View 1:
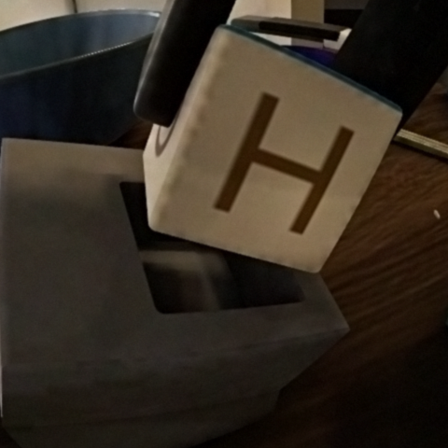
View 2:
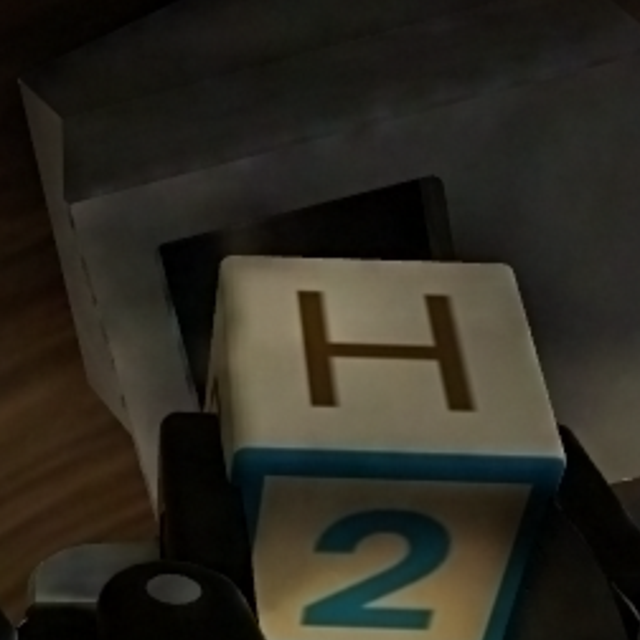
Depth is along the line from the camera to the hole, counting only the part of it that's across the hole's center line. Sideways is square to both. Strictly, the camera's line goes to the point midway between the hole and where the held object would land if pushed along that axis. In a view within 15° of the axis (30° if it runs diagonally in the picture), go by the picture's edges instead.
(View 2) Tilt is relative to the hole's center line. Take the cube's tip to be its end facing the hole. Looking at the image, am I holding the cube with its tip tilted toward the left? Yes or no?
No
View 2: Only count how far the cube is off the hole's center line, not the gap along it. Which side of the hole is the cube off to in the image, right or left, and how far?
Right, 1.6 mm
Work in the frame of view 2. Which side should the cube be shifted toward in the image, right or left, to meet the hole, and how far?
Left, 1.6 mm
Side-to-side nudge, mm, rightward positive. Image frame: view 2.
-1.6 mm
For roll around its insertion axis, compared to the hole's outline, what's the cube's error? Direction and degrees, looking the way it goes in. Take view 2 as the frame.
Clockwise 16°
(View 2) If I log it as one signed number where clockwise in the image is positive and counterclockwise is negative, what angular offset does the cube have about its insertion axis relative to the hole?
16°
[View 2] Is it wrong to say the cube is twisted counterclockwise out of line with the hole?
Yes
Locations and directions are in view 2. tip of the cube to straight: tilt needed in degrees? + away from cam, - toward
+12°
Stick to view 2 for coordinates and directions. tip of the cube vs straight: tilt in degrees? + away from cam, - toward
-12°
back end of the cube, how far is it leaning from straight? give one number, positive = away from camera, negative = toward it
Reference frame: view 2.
+12°
